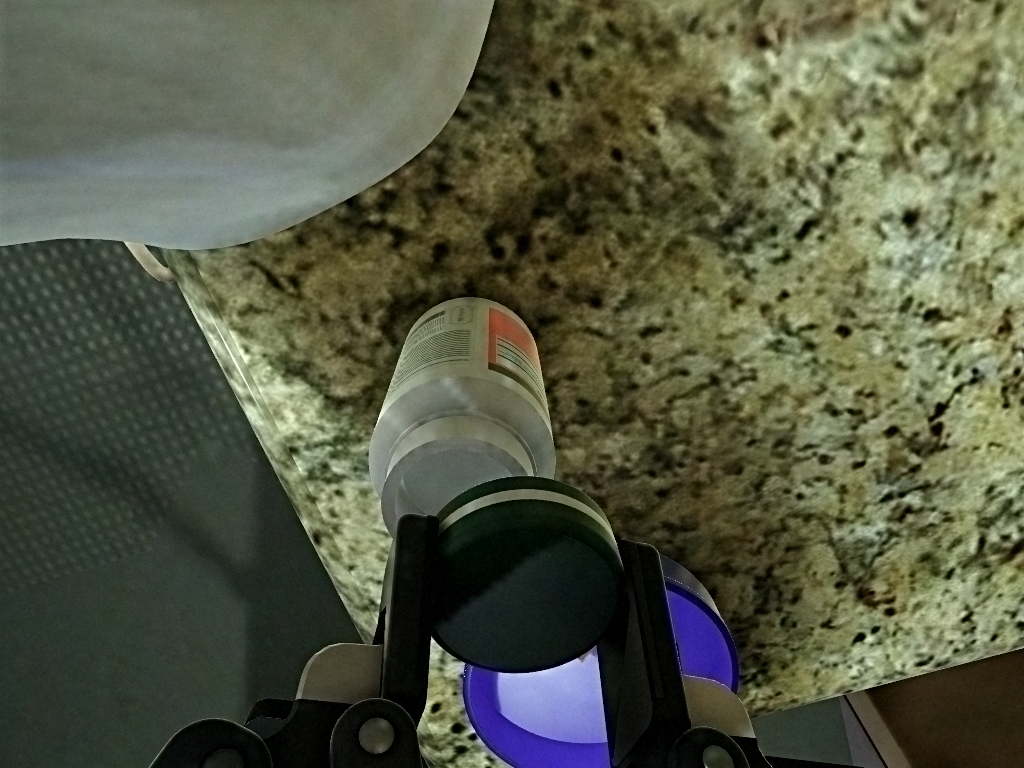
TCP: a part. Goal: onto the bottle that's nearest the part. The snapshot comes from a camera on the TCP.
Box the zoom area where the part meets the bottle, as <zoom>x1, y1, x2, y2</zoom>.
<zoom>310, 328, 750, 768</zoom>
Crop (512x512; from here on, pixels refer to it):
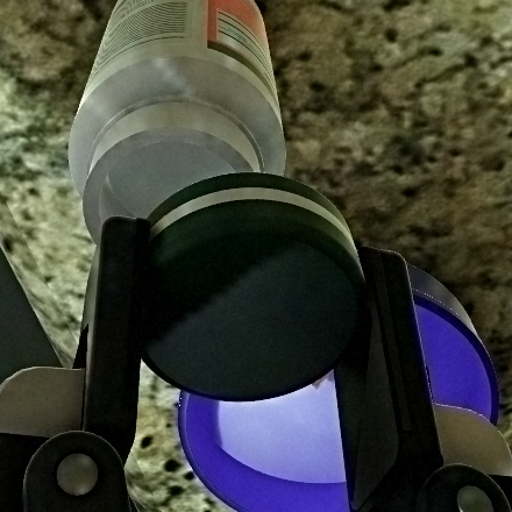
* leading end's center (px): [242, 263]
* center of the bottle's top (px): [173, 208]
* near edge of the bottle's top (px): [173, 126]
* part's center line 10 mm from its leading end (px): [247, 304]
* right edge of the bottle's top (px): [263, 208]
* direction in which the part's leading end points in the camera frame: [-0.08, -0.47, 0.88]
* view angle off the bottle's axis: 32 degrees
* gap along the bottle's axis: 27 mm
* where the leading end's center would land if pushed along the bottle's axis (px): [237, 184]
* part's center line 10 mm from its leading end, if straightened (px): [244, 299]
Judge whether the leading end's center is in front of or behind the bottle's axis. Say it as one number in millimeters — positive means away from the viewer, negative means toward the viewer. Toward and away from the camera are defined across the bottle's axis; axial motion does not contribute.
-6
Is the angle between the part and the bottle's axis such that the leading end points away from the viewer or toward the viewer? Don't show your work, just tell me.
toward
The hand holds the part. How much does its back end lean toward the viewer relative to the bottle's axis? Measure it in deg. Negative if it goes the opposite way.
-6
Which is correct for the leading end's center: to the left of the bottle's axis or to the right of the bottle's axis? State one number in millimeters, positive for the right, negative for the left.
13
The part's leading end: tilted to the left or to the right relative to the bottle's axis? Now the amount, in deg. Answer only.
left, 3 degrees
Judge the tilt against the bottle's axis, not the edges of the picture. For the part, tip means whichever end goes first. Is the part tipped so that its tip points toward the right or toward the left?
Its tip points toward the left.
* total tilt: 7 degrees
